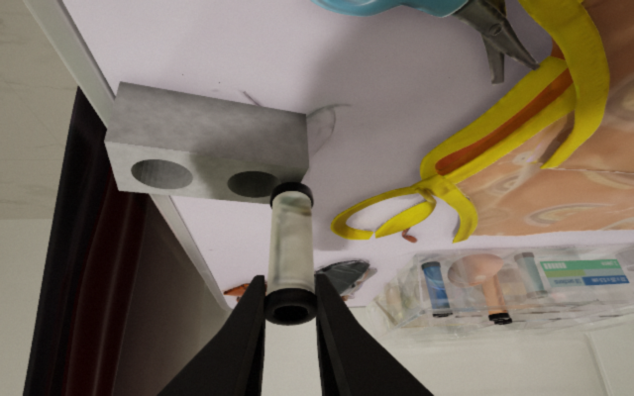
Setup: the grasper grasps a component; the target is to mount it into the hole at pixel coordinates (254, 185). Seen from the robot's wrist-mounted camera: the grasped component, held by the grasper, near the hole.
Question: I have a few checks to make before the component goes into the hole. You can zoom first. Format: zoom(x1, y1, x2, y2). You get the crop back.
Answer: zoom(140, 120, 410, 390)
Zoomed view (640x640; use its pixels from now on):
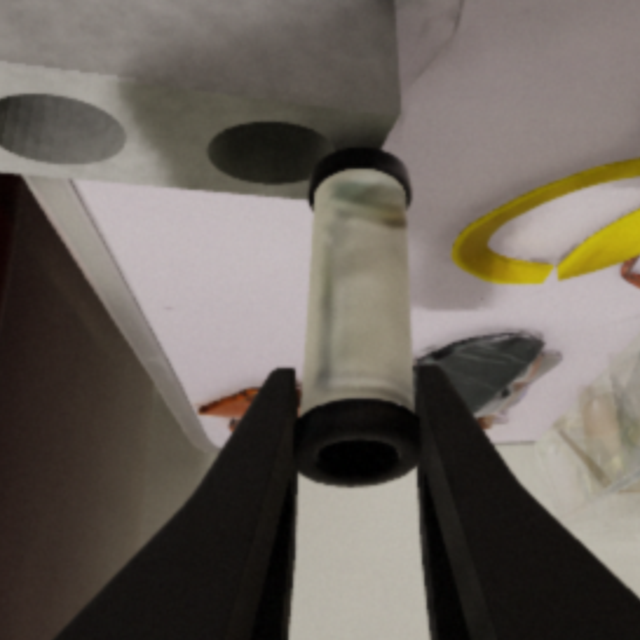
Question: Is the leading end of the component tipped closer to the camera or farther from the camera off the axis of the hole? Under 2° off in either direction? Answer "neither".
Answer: Farther
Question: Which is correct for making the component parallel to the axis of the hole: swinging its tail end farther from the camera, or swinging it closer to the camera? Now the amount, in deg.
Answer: Farther, 15°
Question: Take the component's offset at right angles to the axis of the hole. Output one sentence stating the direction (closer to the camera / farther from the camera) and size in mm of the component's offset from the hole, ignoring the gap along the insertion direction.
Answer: The component is 2.9 mm farther from the camera.
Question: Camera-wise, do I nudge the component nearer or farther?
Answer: nearer
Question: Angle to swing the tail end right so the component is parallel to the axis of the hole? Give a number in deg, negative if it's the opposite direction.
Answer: 1
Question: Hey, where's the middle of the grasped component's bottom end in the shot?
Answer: [360, 181]
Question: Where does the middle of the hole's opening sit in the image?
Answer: [271, 154]
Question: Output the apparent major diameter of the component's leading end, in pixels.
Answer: 102 px
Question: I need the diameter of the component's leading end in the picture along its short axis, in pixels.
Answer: 70 px
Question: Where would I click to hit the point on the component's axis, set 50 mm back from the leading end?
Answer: [367, 435]
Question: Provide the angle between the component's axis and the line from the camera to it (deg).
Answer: 46°
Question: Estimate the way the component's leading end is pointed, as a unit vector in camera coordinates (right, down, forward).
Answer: [-0.07, -0.73, 0.68]
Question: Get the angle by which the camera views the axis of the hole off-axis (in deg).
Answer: 60°
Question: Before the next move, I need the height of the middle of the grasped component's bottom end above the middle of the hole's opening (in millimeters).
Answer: 3.9 mm
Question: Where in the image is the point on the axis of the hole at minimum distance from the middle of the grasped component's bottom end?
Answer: [271, 174]
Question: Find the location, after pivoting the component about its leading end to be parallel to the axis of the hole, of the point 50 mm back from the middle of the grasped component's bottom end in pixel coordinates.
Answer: [369, 465]
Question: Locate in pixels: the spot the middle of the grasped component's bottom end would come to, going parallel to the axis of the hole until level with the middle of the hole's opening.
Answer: [359, 162]
